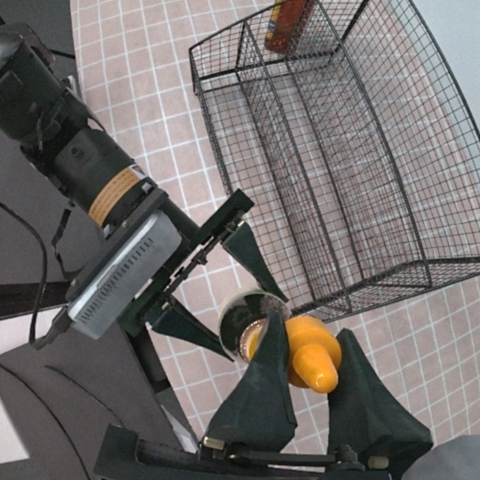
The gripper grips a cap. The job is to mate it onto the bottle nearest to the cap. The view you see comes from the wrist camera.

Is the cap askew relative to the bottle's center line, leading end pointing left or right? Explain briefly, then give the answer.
Leading end at [301, 346]
30 mm back along its center line: [315, 369]
If it were straight, that would be at [319, 360]
The difference has a component of 3.1 px left
At about 2.3 px/mm, that's 3.1 / 2.3 = 1.3 mm
Its rear end leans asin(1.3 / 30) = 2° that way, so its leading end points right
=> Right

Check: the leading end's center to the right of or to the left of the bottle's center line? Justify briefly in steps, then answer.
Leading end at [301, 346], bottle at [272, 352]
Gap along the axis ≈ 12.4 mm
Pushed straight on, it lands at [296, 341]
Its miss has a component of 23.9 px right
Scale that way ≈ 1.85 px/mm
Offset = 23.9 / 1.85 = 12.9 mm
=> Right

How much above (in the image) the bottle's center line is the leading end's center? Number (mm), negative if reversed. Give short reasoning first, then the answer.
Leading end at [301, 346], bottle at [272, 352]
Gap along the axis ≈ 12.4 mm
Pushed straight on, it lands at [296, 341]
Its miss has a component of 10.6 px toward the top of the picture
Scale that way ≈ 1.81 px/mm
Offset = 10.6 / 1.81 = 5.9 mm
=> +5.9

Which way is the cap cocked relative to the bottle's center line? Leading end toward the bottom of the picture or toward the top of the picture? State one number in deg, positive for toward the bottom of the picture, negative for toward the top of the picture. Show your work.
Leading end at [301, 346]
30 mm back along its center line: [315, 369]
If it were straight, that would be at [319, 360]
The difference has a component of 8.3 px toward the bottom of the picture
At about 2.26 px/mm, that's 8.3 / 2.26 = 3.7 mm
Its rear end leans asin(3.7 / 30) = 7° that way, so its leading end points toward the top of the picture
=> -7
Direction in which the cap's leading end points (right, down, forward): [-0.14, -0.04, 0.99]
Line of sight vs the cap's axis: 22°
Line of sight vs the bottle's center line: 16°
